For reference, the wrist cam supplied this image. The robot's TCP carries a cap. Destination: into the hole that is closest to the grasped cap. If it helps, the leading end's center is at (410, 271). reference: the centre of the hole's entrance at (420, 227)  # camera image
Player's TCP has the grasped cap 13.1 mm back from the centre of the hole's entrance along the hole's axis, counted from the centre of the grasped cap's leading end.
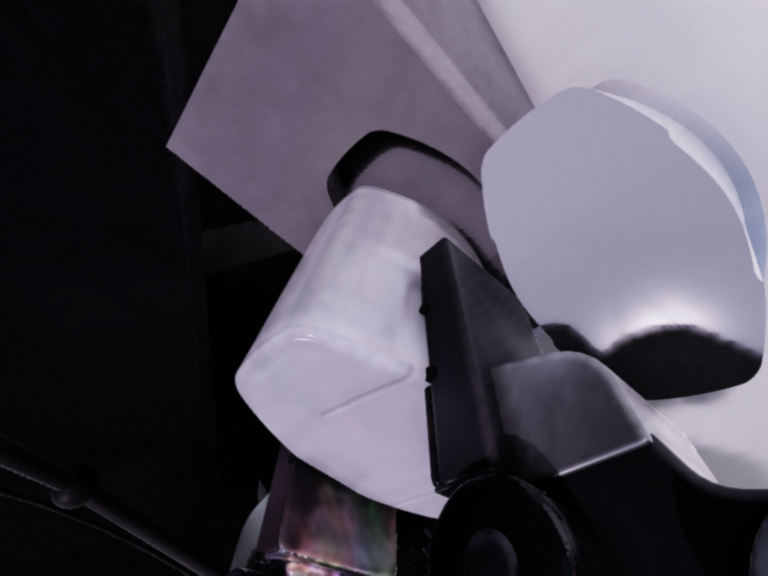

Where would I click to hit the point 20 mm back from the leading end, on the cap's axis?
(402, 326)

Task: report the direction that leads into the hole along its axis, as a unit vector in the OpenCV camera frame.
[0.16, -0.63, 0.76]

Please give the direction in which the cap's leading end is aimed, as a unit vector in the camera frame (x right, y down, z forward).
[0.14, -0.58, 0.80]

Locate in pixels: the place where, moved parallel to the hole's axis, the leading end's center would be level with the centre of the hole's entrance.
(415, 241)

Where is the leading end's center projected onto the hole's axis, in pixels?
(416, 255)

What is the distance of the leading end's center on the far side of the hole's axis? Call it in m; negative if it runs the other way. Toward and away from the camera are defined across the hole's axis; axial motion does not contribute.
0.0047

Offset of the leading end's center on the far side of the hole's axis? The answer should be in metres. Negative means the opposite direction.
0.0047

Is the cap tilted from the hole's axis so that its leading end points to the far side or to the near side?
Far side

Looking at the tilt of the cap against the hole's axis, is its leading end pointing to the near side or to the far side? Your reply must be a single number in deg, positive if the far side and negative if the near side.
4

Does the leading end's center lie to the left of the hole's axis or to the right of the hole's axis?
Left

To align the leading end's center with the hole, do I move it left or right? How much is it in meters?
Right, 0.0008 m
